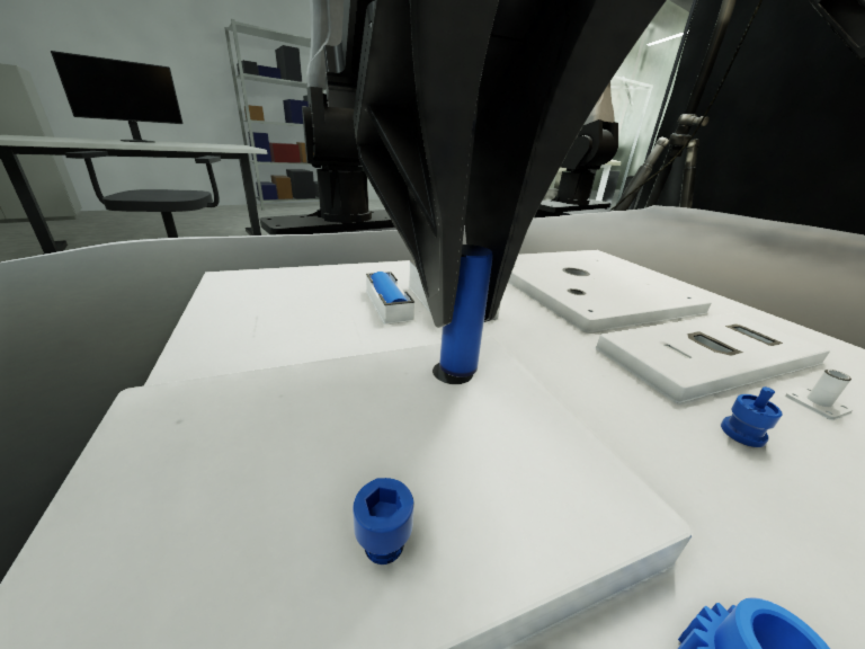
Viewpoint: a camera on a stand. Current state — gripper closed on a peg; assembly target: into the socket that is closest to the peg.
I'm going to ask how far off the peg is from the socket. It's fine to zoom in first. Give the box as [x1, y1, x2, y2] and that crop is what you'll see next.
[380, 250, 560, 430]
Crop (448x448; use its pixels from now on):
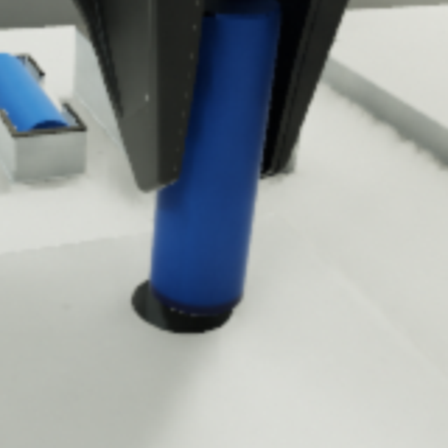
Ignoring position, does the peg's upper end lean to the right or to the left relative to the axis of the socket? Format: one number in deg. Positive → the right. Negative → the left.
0
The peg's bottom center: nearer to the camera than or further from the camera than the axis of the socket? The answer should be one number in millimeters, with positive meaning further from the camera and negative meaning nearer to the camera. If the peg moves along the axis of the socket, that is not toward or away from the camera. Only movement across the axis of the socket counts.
3.7
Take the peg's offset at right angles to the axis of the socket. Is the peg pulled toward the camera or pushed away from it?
pushed
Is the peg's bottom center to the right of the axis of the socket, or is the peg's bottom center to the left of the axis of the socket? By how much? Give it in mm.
right, 2.0 mm
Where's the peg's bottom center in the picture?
x=195, y=289
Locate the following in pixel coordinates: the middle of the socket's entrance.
x=182, y=302
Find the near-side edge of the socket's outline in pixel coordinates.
x=178, y=332
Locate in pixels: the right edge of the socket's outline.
x=233, y=308
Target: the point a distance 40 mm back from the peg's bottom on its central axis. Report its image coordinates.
x=220, y=65
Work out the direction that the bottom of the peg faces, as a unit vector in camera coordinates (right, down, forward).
[-0.06, 0.89, 0.46]
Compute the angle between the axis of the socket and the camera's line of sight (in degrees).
55°
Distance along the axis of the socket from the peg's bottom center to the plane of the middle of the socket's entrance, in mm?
0.3 mm
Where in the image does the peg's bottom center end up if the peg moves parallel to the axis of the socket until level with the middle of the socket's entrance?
x=195, y=291
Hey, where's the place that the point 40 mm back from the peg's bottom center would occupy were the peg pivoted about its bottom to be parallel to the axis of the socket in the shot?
x=220, y=65
